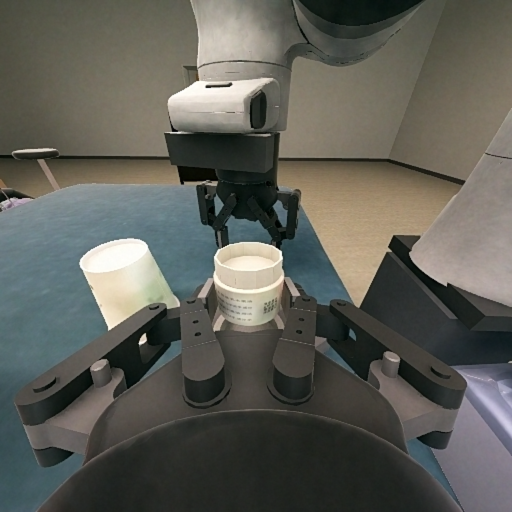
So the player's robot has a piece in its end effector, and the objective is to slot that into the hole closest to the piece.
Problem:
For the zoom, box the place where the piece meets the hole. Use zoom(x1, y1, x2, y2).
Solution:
zoom(160, 210, 340, 390)
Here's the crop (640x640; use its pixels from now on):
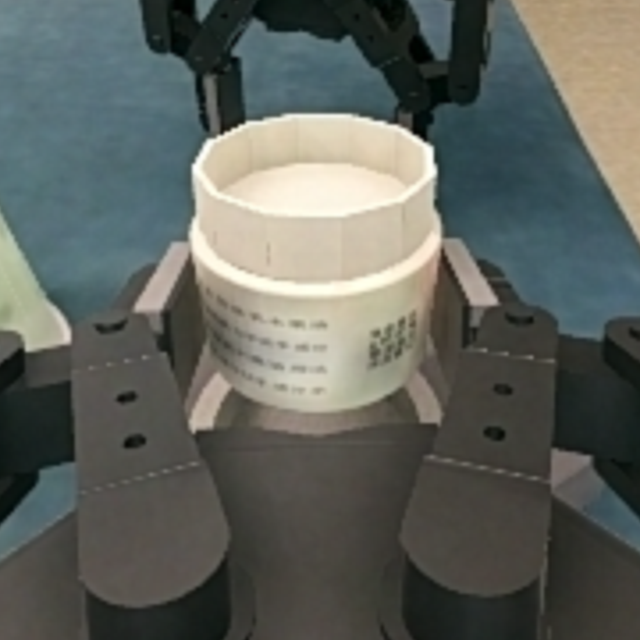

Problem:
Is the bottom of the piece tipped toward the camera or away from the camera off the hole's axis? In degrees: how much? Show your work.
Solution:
If it were straight, the piece would be seen about 40° from end-on
It's seen about 51° from end-on
Its upper end leans 51 - 40 = 11° away from the camera, so its bottom points toward the camera
Answer: toward, 11°
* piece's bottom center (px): x=318, y=334
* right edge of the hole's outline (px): x=421, y=426
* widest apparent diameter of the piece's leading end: 218 px
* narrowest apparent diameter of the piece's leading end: 143 px
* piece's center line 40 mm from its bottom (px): x=316, y=175
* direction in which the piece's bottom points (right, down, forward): [0.00, 0.90, 0.43]
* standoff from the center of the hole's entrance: 36.2 mm
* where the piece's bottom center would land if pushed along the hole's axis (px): x=319, y=429
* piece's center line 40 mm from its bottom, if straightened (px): x=317, y=195
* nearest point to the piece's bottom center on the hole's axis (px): x=315, y=334
